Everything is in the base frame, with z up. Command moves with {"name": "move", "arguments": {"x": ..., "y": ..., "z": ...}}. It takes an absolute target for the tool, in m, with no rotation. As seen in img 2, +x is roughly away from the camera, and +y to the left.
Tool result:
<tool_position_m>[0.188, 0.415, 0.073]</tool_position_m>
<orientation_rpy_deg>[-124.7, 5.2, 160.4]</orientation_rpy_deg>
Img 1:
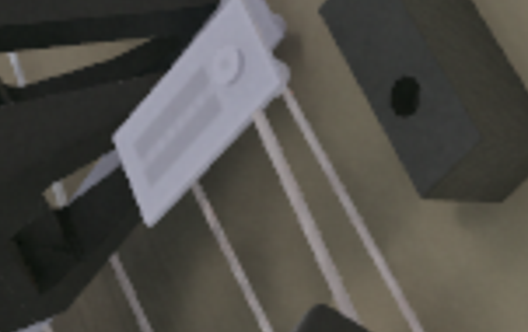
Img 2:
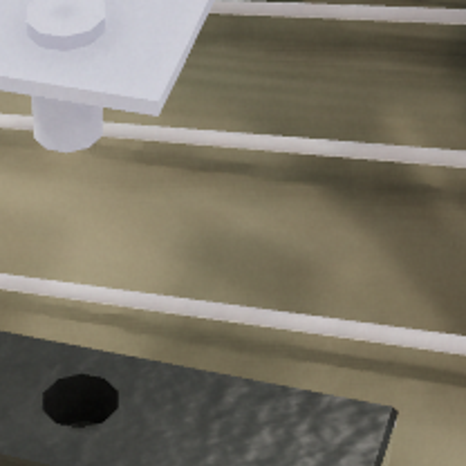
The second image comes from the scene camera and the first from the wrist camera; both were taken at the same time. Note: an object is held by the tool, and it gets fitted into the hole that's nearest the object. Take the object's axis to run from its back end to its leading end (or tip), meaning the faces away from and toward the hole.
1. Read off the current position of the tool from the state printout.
[0.188, 0.415, 0.073]
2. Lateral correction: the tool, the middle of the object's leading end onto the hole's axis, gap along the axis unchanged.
{"name": "move", "arguments": {"x": 0.188, "y": 0.415, "z": 0.073}}
